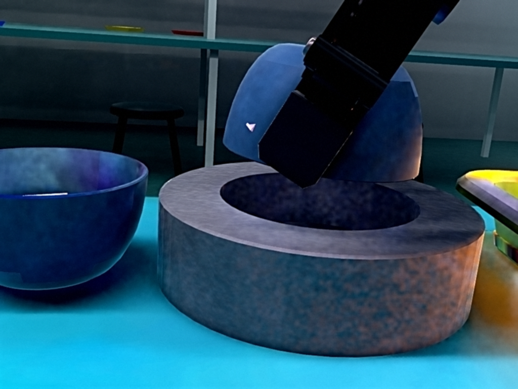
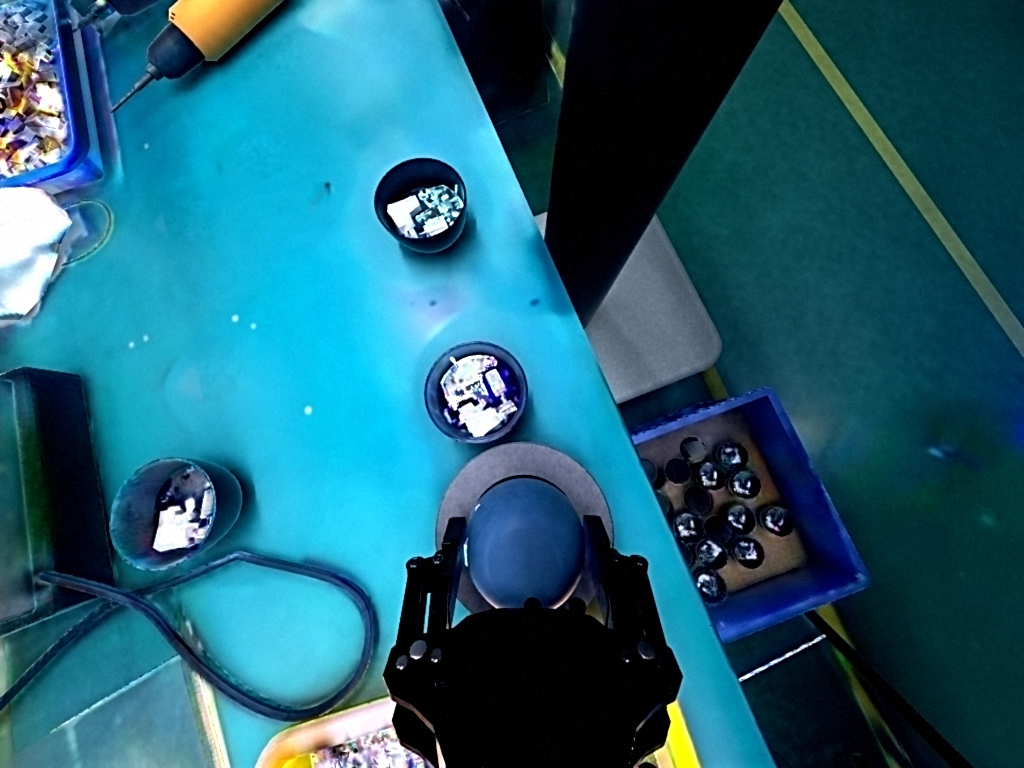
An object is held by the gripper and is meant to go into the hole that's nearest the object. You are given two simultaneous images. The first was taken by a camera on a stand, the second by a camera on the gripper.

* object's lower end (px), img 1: [319, 155]
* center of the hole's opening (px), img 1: [318, 196]
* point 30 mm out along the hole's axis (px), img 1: [328, 103]
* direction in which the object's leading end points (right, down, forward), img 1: [-0.14, 0.95, 0.27]
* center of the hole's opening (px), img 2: [523, 532]
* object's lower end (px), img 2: [524, 537]
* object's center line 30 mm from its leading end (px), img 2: [526, 563]
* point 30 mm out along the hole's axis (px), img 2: [524, 550]
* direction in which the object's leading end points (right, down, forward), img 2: [0.01, 0.10, 0.99]
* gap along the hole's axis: 13.7 mm
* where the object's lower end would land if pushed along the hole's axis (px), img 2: [524, 530]
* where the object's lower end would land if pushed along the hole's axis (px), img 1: [315, 196]

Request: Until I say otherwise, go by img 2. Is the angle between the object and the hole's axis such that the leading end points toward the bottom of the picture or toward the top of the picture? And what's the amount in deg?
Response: up, 4 deg

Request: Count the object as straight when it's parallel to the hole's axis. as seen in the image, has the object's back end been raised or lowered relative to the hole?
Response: it's been lowered.

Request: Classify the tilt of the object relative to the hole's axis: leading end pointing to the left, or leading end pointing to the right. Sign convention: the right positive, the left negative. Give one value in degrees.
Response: -1

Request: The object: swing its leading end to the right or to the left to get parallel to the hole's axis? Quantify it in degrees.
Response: right, 1 deg

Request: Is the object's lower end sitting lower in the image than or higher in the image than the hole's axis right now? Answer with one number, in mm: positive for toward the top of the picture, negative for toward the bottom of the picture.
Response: +1.1

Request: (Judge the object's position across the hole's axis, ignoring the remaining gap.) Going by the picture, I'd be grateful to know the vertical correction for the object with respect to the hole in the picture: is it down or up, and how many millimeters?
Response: Down, 1.1 mm

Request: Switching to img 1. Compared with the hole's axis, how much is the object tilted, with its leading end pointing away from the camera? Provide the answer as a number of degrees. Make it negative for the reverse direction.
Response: -1
